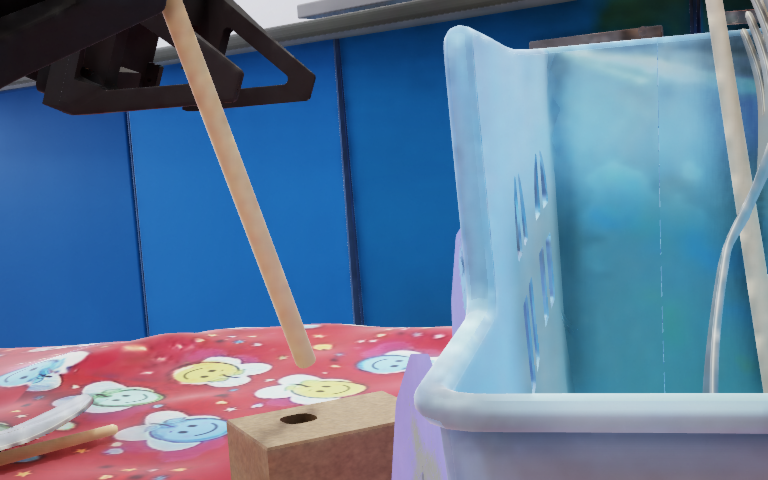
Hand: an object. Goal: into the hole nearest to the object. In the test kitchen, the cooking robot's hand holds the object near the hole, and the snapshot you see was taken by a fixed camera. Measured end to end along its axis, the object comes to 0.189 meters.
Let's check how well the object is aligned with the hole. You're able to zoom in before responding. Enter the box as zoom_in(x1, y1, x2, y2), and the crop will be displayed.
zoom_in(170, 230, 400, 460)
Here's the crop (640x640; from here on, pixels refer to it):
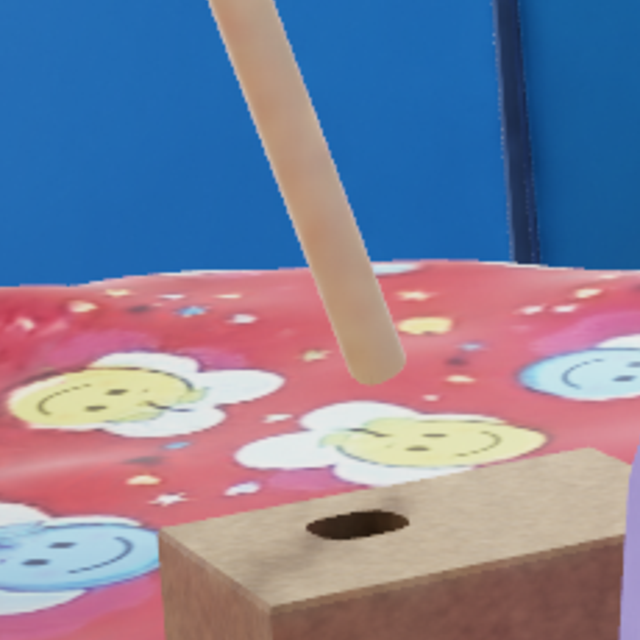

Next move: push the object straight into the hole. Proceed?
Not yet. Tilt the object's back end 14° right and 18° away from the camera, pivoting on its lower end. Move the object 2.9 mm left and 6.2 mm toward the camera. Then push it straight in.

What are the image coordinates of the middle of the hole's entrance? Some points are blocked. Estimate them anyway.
(357, 524)

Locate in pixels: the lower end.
(380, 371)

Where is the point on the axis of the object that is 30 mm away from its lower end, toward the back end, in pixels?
(265, 66)

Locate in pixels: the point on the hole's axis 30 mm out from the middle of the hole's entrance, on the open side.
(329, 169)

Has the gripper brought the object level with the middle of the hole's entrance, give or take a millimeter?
No

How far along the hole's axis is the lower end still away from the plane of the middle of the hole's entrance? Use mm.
11.4 mm

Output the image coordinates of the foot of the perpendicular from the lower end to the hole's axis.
(347, 390)
